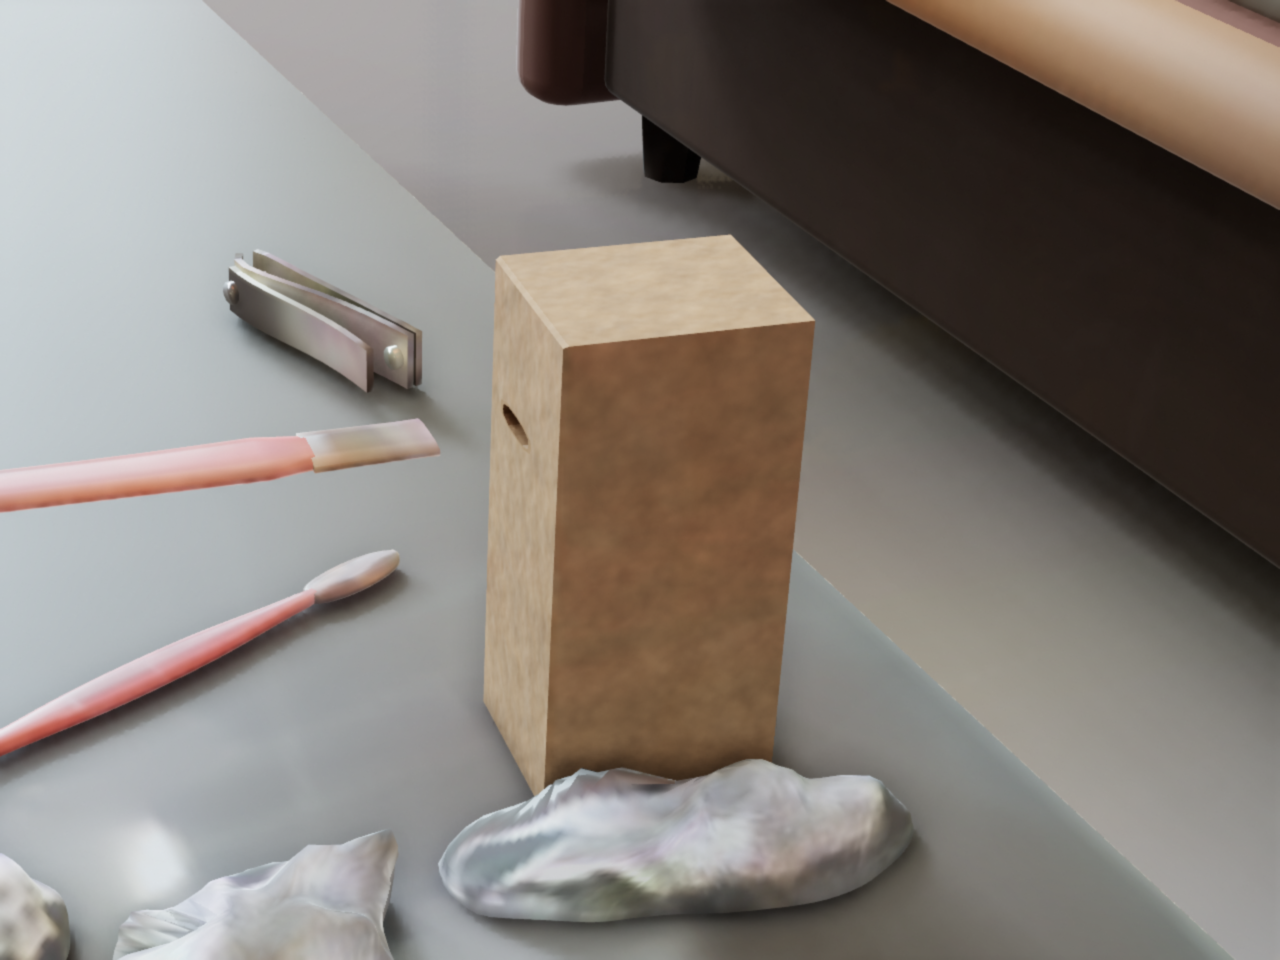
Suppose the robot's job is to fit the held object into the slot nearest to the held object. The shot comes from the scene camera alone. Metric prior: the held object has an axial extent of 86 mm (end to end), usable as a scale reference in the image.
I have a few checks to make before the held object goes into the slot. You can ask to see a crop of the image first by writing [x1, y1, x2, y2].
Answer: [160, 260, 700, 800]
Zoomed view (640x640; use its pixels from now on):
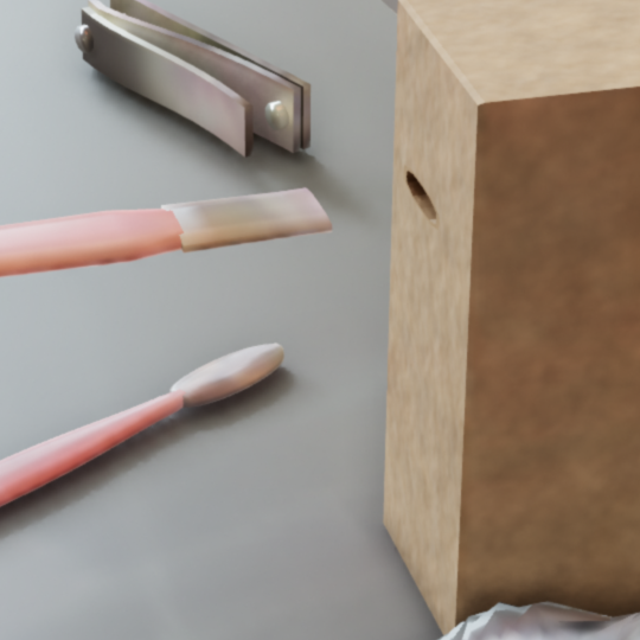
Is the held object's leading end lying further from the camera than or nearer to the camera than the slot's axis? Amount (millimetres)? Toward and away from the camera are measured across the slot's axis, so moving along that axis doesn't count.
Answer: 3.8 mm nearer
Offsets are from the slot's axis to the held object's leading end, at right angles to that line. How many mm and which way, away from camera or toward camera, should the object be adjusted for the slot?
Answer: 3.8 mm away from the camera.
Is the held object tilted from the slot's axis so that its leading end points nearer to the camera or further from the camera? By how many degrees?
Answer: 1° further
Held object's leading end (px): [319, 209]
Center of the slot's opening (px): [421, 197]
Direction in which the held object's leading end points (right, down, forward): [0.93, -0.13, 0.34]
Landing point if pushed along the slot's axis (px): [432, 196]
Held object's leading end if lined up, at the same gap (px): [309, 210]
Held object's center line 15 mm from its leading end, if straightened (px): [166, 227]
